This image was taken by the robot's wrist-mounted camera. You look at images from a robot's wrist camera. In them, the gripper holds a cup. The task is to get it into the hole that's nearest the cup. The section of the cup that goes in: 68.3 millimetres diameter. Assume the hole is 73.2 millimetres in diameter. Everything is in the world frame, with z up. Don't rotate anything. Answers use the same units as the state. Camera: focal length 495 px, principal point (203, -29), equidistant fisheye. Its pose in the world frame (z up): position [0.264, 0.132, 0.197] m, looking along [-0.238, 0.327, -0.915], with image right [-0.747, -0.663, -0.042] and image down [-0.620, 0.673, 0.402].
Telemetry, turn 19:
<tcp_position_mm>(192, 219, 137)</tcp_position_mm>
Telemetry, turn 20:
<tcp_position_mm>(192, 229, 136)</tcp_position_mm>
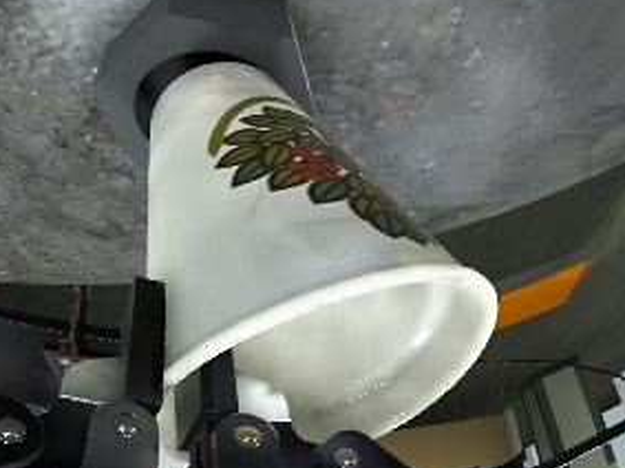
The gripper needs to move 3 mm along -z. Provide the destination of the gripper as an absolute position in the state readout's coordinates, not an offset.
(192, 229, 133)
